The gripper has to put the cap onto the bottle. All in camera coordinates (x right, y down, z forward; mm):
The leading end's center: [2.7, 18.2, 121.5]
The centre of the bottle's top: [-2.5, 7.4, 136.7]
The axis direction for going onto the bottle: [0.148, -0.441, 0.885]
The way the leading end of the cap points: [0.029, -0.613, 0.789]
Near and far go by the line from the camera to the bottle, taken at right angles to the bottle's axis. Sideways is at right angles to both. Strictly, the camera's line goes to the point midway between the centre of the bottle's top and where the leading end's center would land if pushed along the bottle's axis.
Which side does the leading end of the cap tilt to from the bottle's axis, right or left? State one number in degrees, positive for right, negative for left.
-9
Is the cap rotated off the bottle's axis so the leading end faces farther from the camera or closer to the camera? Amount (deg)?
Closer, 10°
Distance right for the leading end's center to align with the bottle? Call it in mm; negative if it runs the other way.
-8.3
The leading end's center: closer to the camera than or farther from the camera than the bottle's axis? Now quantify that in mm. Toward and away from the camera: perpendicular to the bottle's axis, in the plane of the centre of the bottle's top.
Farther, 1.1 mm
